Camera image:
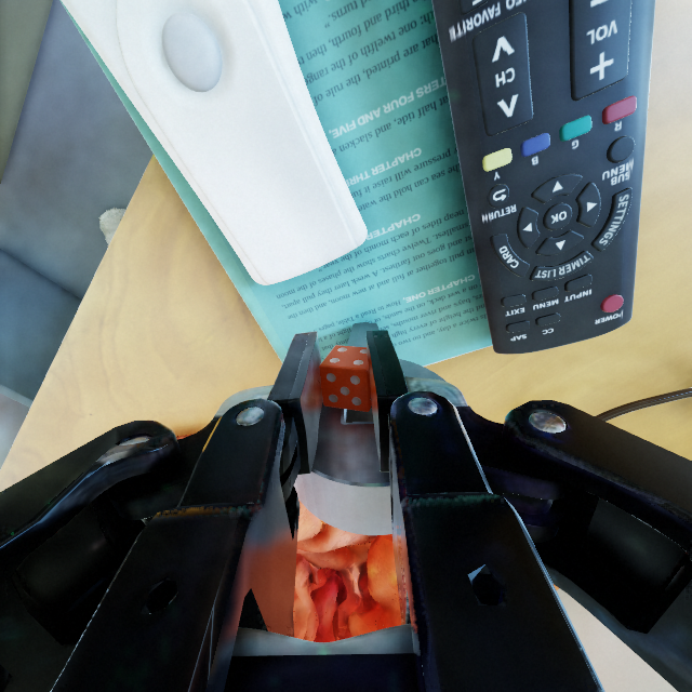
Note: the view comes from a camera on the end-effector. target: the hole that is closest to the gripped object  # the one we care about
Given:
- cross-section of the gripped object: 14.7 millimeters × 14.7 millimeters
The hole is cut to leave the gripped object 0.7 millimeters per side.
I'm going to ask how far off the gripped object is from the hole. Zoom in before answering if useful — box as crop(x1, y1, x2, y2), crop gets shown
crop(260, 290, 440, 470)
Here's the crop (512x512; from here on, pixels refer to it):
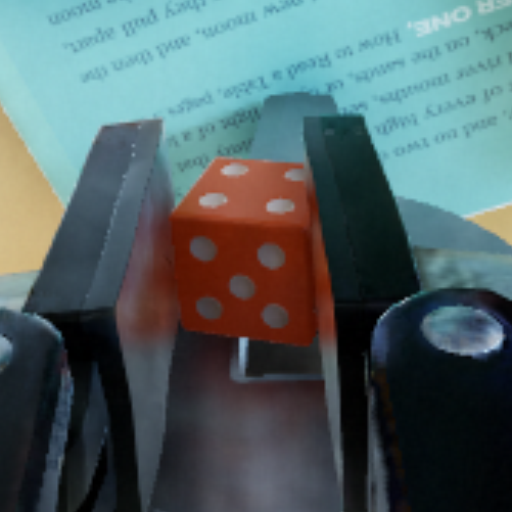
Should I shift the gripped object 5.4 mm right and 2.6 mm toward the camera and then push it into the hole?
No. Swing the gripped object's rear end 5 degrees toward the camera, pivoting on its leading end. Twist it 16 degrees counterclockwise, as seen from its rear end. Then make that move, and push it straight in.
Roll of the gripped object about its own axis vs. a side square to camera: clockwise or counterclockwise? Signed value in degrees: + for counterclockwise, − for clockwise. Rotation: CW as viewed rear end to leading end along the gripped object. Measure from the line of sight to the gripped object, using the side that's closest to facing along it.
-19
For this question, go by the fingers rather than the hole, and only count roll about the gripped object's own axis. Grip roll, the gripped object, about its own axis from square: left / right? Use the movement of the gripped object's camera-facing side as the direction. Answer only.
left
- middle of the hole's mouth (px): [312, 322]
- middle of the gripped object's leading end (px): [263, 302]
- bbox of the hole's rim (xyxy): [238, 276, 393, 376]
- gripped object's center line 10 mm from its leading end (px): [258, 226]
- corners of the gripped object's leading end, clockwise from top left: [223, 262], [340, 275], [311, 350], [180, 332]
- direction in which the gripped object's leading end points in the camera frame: [0.07, 0.90, 0.42]
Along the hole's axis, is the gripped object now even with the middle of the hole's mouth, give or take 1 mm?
yes
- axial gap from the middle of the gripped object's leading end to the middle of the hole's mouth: 1.0 mm
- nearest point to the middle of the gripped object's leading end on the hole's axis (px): [312, 316]
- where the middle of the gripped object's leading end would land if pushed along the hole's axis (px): [264, 309]
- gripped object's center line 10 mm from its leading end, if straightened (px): [259, 230]
